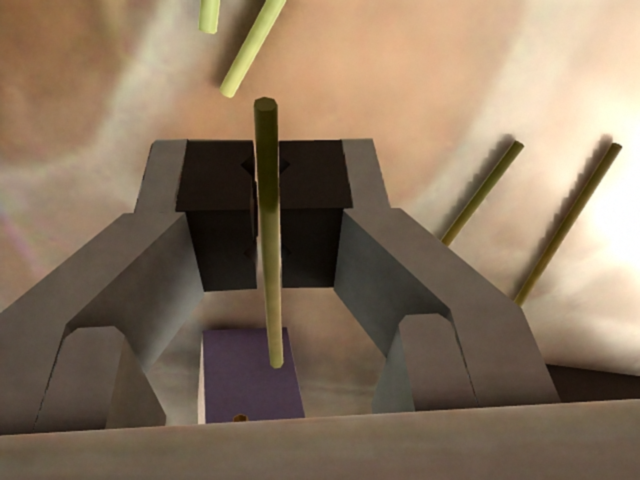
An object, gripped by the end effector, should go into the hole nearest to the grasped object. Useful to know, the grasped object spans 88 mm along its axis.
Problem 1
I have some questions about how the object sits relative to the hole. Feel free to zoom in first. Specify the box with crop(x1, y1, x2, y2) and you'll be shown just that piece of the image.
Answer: crop(170, 250, 350, 430)
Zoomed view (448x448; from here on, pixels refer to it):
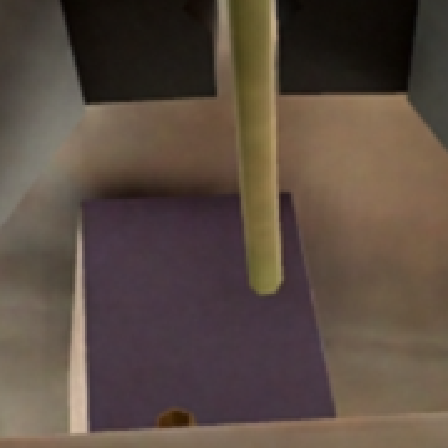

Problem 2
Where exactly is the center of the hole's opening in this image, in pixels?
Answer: (176, 426)

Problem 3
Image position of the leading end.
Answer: (265, 280)

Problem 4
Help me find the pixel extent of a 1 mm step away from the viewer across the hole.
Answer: 7.1

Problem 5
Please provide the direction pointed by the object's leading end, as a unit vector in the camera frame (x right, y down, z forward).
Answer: [-0.05, 0.62, 0.78]

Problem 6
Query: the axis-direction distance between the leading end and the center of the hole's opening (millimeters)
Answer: 32.5

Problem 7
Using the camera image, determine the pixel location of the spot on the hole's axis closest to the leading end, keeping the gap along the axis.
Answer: (202, 277)

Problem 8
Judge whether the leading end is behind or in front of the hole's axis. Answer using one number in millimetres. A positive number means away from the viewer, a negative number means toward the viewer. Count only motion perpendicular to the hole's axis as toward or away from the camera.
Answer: +1.3

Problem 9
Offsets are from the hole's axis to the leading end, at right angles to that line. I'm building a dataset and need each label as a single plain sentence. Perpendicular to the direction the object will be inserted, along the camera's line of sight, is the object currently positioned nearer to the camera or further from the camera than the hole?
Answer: It is positioned further from the camera.

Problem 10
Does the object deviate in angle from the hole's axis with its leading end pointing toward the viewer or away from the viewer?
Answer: away

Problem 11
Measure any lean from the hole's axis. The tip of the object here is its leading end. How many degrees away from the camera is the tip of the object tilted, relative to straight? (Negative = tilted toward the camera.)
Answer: 13.2°

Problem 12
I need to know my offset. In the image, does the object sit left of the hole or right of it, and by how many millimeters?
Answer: Right of it, 7.2 mm

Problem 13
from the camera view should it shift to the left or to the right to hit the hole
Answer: to the left

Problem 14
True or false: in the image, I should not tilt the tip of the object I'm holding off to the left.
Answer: False

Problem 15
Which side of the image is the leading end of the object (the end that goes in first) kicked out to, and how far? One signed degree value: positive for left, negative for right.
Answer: -7.0°

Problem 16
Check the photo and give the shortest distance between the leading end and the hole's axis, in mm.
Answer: 7.3
